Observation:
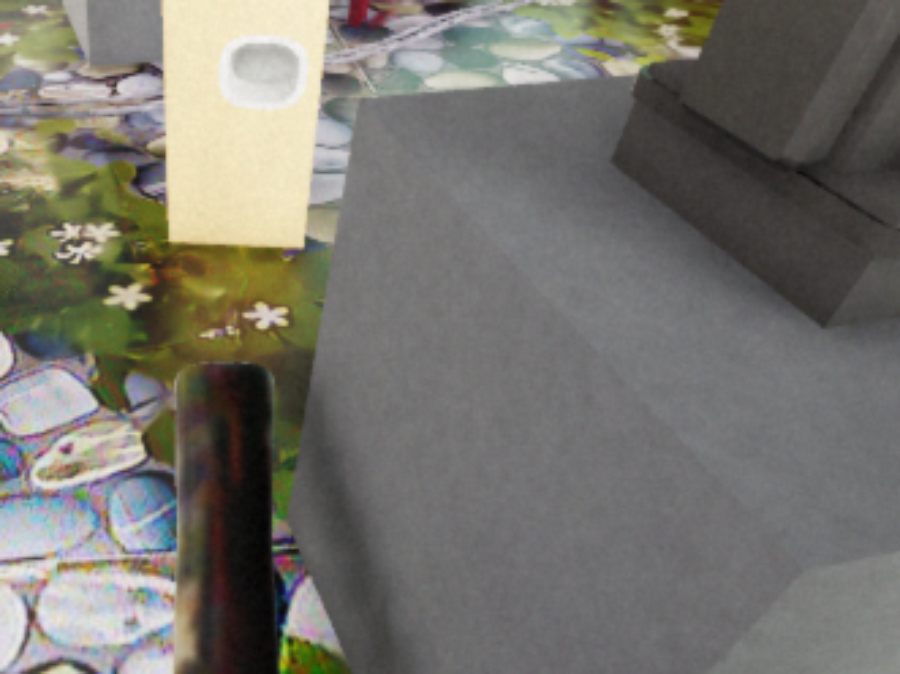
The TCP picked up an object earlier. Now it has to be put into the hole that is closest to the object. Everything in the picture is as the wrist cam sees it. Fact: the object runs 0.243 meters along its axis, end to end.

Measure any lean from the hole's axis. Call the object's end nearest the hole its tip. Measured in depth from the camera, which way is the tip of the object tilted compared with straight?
Toward the camera

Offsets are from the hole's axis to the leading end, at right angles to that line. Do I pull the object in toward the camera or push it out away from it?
Pull it in toward the camera, 14.3 mm.

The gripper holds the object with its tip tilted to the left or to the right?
The tip is tilted to the left.

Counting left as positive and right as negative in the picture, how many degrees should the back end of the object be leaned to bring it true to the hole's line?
6°
